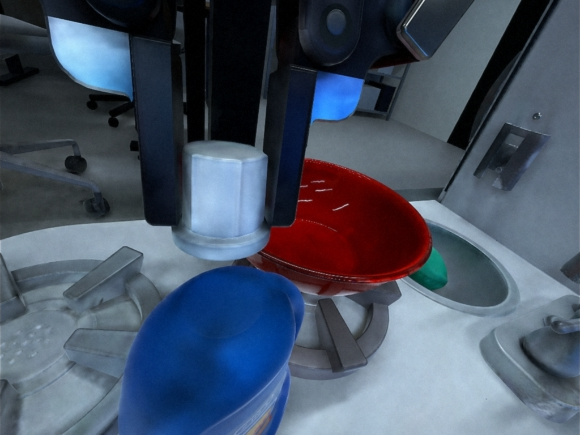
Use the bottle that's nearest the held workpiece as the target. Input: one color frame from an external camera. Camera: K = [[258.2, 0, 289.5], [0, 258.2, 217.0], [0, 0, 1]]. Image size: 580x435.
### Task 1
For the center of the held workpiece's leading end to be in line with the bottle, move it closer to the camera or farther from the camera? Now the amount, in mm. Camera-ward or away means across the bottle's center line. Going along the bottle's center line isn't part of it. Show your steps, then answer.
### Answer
Lower end at (223, 234), bottle at (224, 300)
Gap along the axis ≈ 17.8 mm
Pushed straight on, it lands at (220, 277)
Its miss has a component of 22.4 px farther from the camera
Scale that way ≈ 2.61 px/mm
Offset = 22.4 / 2.61 = 8.6 mm
Answer: Closer, 8.6 mm
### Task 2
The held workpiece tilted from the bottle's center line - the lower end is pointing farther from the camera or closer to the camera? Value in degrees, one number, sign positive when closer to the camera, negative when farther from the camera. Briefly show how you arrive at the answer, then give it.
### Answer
If it were straight, the held workpiece would be seen about 51° from end-on
It's seen about 59° from end-on
Its back end leans 59 - 51 = 8° farther from the camera, so its lower end points closer to the camera
Answer: +8
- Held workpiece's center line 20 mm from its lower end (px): (225, 164)
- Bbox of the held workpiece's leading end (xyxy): [172, 213, 269, 262]
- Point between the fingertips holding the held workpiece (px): (223, 213)
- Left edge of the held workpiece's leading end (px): (173, 232)
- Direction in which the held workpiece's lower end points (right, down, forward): [-0.14, 0.89, 0.44]
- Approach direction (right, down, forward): [-0.19, 0.82, 0.55]
